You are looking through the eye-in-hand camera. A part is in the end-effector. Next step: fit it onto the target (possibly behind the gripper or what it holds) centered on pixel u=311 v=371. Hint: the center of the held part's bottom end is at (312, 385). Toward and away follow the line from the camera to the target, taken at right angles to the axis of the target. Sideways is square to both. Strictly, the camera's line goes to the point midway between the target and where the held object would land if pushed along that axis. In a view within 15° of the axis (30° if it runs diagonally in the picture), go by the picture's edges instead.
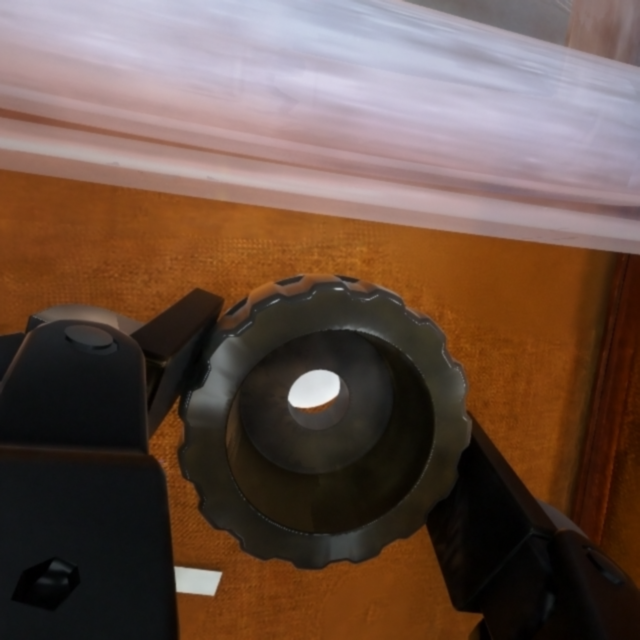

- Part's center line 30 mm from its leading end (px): (333, 432)
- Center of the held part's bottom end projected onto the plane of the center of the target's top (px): (304, 367)
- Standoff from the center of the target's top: 19 mm

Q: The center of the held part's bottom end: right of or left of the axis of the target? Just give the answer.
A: Left

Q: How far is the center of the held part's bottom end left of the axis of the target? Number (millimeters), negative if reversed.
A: 2
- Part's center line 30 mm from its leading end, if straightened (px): (334, 435)

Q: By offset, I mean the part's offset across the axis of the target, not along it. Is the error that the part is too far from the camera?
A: No

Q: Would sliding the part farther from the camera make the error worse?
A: No
